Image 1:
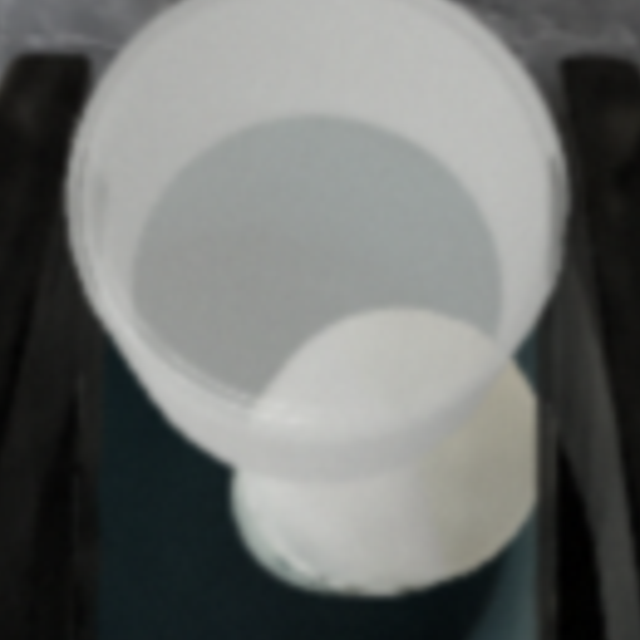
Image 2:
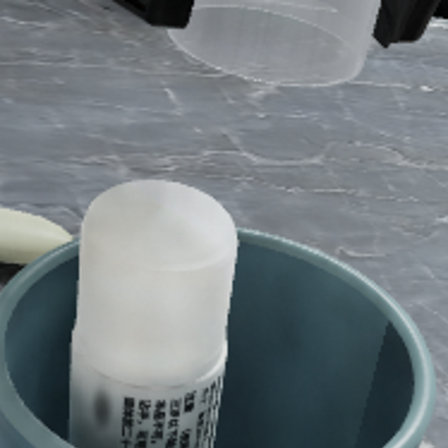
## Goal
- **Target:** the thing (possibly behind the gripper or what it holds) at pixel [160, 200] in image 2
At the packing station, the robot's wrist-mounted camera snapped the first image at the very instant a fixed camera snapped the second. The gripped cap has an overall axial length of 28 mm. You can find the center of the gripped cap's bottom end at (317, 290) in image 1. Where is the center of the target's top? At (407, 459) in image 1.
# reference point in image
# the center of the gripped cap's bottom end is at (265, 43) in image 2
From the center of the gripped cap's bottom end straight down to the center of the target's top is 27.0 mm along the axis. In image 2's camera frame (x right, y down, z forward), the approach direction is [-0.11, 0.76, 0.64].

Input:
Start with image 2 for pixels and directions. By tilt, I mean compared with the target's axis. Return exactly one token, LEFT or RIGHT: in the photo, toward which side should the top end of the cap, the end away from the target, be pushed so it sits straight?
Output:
LEFT

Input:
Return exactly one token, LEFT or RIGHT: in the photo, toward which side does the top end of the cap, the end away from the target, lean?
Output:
RIGHT
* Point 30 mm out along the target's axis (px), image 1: (463, 420)
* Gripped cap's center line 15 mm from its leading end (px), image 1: (317, 241)

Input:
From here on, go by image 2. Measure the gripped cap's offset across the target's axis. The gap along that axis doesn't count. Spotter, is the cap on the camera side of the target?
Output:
Yes

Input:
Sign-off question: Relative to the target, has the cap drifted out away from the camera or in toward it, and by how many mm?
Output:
In toward the camera, 4.6 mm
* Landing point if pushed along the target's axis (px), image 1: (294, 349)
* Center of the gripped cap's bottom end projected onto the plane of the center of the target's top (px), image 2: (238, 226)
